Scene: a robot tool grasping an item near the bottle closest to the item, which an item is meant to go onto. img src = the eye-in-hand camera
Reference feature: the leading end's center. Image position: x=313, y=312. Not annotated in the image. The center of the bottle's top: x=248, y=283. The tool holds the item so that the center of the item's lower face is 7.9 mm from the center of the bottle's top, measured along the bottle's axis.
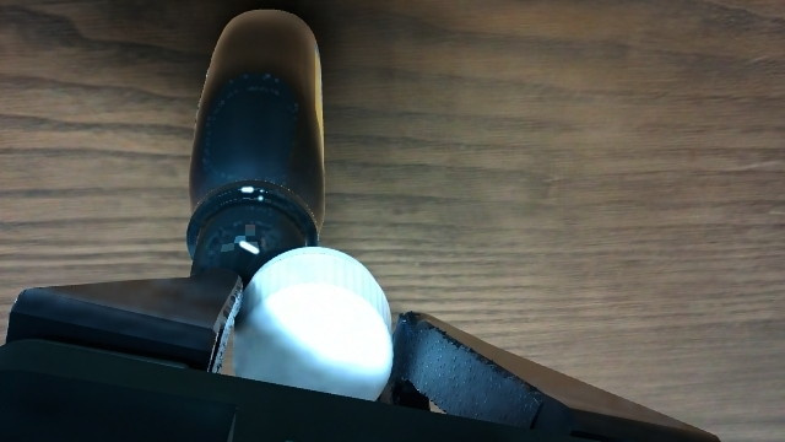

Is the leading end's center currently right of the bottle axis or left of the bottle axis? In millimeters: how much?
right, 13.7 mm
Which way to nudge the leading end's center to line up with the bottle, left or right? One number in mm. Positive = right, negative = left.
-13.7
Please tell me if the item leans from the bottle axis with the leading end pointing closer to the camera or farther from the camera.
farther
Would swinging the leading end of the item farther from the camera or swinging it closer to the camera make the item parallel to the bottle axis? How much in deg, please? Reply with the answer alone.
closer, 14°
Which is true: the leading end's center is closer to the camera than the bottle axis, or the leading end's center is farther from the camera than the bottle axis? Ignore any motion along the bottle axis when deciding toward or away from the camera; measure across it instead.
farther
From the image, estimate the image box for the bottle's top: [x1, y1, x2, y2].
[189, 235, 305, 327]
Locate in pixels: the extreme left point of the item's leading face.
x=241, y=308
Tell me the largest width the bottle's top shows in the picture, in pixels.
117 px
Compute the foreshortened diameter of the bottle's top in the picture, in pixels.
91 px
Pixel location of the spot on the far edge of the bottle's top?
x=246, y=328
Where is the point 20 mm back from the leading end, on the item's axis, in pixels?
x=313, y=358
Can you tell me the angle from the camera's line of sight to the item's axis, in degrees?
25°
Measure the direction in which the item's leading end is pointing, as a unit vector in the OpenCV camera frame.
[-0.09, -0.32, 0.94]
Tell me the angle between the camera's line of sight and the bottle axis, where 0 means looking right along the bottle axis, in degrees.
37°
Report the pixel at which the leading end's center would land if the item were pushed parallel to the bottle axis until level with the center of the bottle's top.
x=313, y=288
